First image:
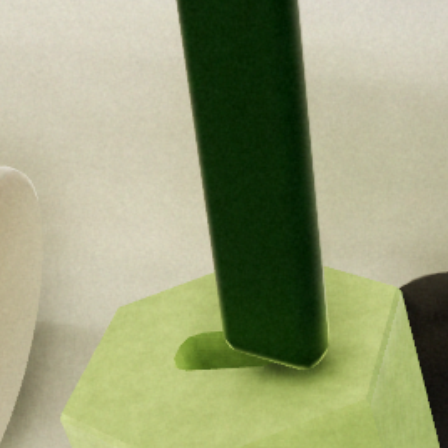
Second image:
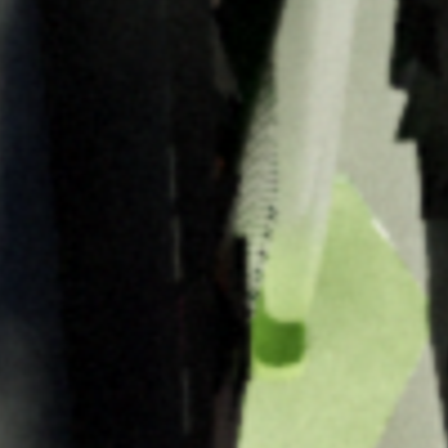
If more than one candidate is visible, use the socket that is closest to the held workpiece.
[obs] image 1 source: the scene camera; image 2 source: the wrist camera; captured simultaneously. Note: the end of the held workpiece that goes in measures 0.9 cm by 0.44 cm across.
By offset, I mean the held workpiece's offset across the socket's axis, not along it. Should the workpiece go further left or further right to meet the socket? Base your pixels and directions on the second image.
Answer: left
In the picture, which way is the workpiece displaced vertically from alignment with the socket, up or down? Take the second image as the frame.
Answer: Up
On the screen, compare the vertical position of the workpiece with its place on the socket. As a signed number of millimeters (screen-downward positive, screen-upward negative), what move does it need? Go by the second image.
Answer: +5.0 mm
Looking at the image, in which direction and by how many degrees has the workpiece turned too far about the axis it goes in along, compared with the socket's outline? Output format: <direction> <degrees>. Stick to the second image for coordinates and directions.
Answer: clockwise 17
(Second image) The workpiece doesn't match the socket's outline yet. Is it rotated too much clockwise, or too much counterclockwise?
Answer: It's rotated too much clockwise.
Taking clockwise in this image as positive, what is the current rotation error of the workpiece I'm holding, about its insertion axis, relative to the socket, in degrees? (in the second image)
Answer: +17°
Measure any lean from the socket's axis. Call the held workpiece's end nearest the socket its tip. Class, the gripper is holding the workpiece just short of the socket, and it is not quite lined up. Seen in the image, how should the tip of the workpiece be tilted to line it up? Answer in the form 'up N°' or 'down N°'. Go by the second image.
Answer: up 9°
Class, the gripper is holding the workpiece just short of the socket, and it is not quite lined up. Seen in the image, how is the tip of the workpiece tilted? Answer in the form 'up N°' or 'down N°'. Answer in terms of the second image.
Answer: down 9°
